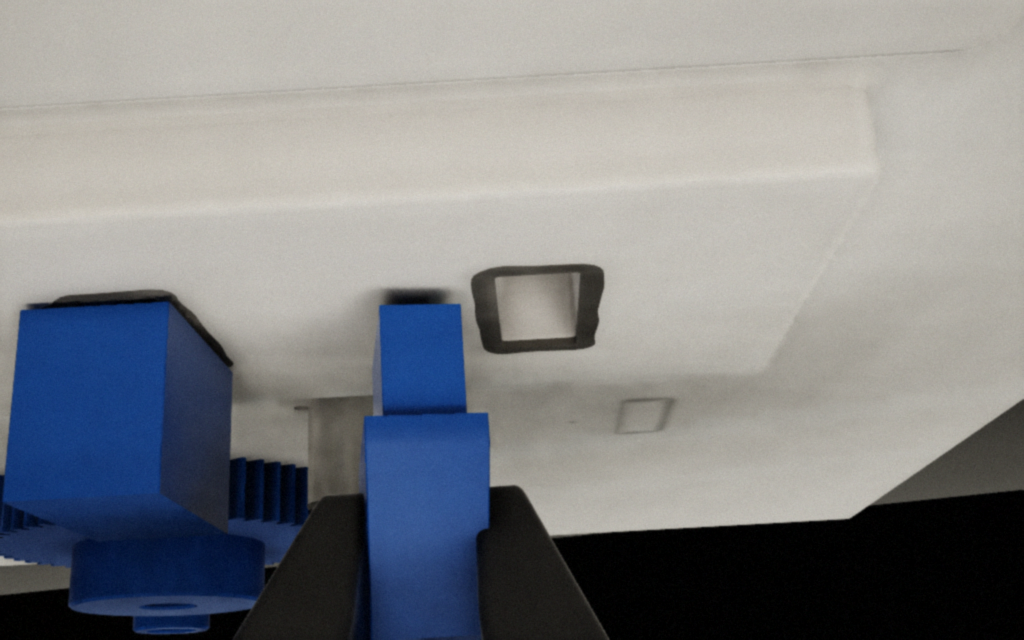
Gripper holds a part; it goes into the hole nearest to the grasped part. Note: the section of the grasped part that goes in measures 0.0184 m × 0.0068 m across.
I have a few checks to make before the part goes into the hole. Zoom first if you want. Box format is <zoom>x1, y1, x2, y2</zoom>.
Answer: <zoom>0, 50, 590, 640</zoom>
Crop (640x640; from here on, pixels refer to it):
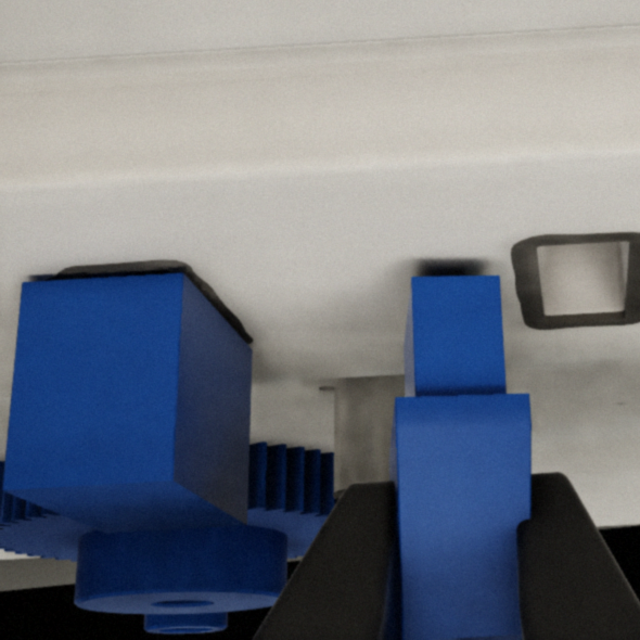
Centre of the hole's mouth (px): (584, 285)
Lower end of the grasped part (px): (448, 313)
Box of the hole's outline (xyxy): [535, 240, 632, 323]
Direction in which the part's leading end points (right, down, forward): [-0.07, -0.94, 0.32]
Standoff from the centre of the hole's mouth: 0.0021 m
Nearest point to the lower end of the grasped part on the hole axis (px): (585, 309)
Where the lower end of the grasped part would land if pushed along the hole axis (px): (447, 290)
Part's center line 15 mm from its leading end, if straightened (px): (452, 493)
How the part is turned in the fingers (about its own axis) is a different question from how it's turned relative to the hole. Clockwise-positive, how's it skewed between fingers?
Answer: +9°
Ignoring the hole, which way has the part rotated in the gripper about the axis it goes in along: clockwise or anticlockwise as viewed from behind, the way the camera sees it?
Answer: clockwise
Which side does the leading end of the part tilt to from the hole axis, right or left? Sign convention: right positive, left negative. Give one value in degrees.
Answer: -1
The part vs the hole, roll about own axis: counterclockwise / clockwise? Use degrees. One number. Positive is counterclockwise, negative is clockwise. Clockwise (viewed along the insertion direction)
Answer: -10
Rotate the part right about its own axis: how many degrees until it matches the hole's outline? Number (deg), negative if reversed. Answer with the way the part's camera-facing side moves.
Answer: -10
